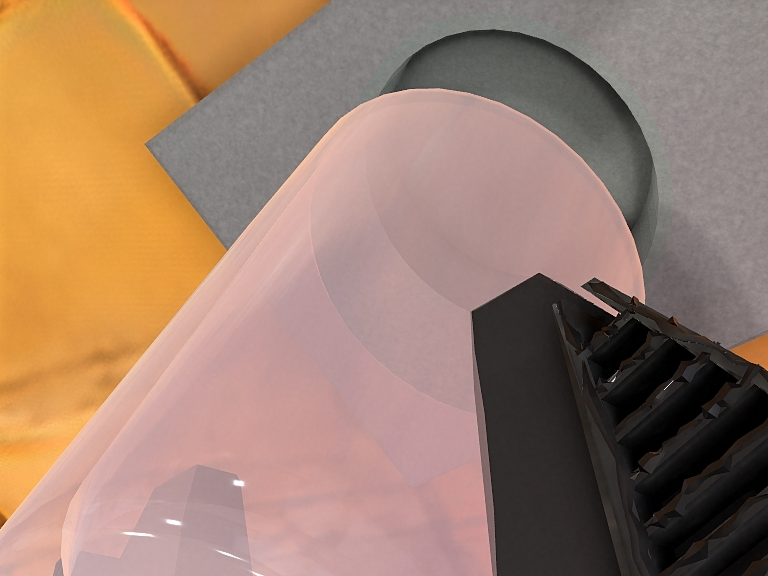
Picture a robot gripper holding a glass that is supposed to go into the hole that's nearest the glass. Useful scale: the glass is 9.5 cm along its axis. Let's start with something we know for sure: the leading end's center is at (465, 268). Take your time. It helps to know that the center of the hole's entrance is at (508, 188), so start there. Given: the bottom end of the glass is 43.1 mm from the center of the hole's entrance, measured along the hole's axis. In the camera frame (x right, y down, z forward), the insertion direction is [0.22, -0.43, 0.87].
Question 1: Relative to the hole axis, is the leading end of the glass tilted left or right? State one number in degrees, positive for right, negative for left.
+3
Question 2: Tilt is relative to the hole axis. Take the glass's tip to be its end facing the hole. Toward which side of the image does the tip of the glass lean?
Right
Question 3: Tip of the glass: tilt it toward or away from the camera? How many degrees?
Away, 4°
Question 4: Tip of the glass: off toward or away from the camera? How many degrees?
Toward, 4°
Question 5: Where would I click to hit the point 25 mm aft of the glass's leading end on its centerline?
(430, 344)
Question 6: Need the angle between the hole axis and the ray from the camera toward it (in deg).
20
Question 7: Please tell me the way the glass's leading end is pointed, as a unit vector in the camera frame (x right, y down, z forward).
[0.29, -0.47, 0.83]
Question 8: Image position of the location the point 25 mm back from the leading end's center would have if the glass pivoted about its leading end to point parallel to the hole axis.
(442, 339)
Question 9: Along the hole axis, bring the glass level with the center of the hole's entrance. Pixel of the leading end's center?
(494, 185)
